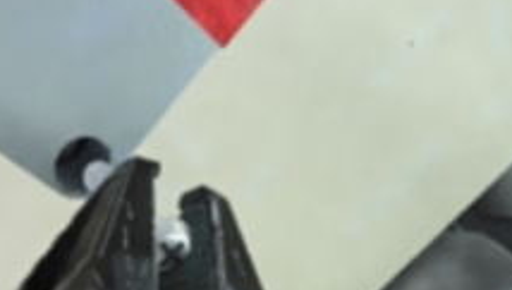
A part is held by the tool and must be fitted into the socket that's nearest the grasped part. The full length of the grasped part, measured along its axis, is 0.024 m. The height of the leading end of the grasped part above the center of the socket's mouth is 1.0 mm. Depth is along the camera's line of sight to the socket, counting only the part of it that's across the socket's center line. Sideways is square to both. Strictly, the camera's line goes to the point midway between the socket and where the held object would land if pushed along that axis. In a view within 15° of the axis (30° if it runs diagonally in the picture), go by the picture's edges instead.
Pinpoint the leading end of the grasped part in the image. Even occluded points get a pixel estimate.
[95, 173]

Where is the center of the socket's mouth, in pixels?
[83, 165]

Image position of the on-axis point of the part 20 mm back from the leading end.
[157, 238]

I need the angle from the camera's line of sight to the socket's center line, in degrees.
31°

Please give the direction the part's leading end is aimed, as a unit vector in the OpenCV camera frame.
[-0.38, -0.38, 0.84]

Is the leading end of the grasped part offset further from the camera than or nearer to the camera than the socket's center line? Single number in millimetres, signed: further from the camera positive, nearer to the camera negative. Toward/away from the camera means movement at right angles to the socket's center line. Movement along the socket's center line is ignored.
1.7

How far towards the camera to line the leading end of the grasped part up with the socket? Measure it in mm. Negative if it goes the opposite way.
1.7

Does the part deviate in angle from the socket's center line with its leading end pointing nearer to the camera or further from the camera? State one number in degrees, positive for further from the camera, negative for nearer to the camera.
0
